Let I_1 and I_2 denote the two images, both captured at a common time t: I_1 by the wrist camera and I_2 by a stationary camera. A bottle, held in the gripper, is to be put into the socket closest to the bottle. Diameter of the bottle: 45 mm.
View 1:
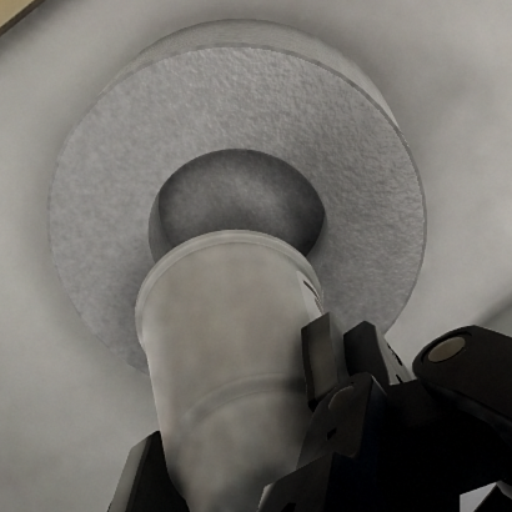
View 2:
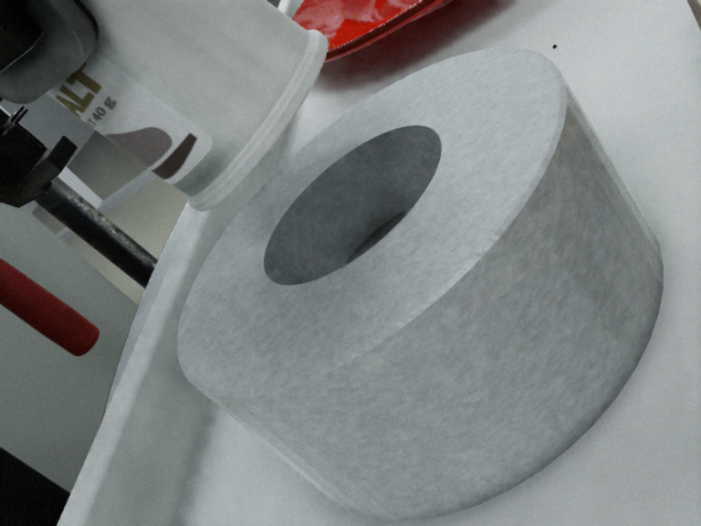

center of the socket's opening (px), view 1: [238, 235]
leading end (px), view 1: [230, 310]
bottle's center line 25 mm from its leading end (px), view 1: [243, 374]
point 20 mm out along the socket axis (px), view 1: [235, 266]
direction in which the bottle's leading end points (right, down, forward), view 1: [-0.20, -0.50, 0.84]
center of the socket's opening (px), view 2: [347, 201]
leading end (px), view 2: [260, 124]
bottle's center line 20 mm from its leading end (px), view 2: [180, 63]
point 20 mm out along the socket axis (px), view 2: [288, 131]
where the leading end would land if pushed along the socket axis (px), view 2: [324, 197]
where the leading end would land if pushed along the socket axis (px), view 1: [234, 273]

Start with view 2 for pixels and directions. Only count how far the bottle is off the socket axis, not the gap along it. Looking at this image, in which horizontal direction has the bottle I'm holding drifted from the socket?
To the left.

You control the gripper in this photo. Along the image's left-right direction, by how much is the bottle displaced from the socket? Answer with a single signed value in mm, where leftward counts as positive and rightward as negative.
+3 mm

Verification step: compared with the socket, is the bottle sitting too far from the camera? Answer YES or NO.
YES

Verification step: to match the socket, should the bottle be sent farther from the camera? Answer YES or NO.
NO

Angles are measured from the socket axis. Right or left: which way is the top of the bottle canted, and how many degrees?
Left, 12 degrees

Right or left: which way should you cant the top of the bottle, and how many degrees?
Right, 12 degrees
